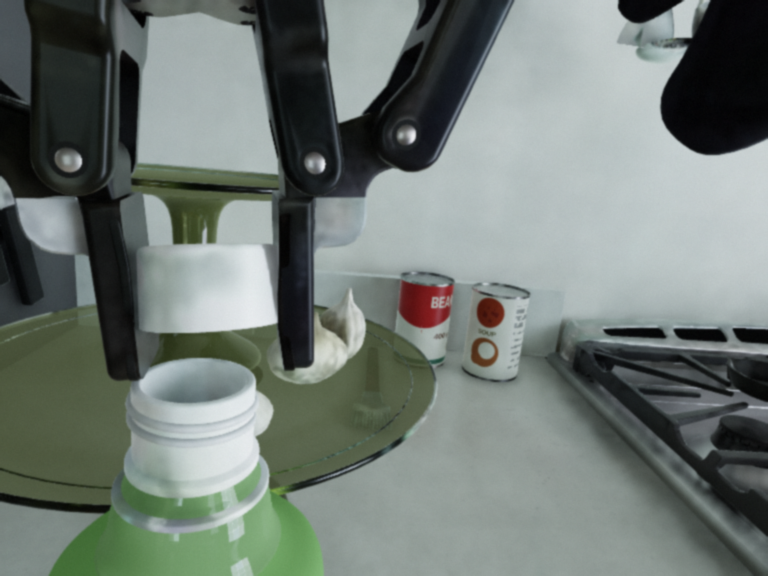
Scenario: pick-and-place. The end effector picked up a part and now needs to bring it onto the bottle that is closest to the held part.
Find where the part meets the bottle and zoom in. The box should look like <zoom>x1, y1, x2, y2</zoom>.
<zoom>100, 150, 410, 460</zoom>
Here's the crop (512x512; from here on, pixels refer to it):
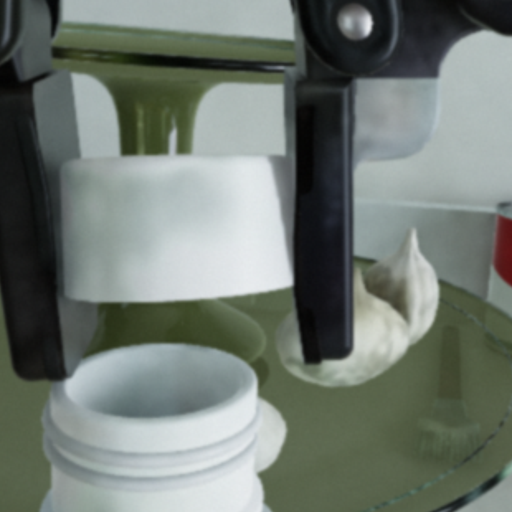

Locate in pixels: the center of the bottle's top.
(158, 378)

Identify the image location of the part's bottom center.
(189, 286)

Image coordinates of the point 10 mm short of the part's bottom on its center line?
(185, 211)

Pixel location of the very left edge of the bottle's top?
(49, 383)

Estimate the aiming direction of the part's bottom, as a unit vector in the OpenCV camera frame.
[0.03, 1.00, 0.06]

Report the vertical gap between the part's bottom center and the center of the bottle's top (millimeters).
12.2

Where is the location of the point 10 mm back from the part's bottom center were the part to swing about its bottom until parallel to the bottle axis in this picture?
(190, 213)

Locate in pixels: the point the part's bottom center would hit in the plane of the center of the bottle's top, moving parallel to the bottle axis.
(187, 371)

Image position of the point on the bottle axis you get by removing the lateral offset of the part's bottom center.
(158, 291)

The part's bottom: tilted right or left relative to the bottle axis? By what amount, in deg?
3.2 deg right

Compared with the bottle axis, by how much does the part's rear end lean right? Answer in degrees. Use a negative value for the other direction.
-3.2

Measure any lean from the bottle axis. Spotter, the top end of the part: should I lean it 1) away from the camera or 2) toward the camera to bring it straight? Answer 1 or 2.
2

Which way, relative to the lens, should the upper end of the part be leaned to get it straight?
Toward the lens

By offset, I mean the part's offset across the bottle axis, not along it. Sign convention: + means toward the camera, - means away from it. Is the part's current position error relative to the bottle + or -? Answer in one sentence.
The error is -.

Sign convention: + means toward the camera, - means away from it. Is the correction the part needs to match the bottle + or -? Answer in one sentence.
The correction is +.
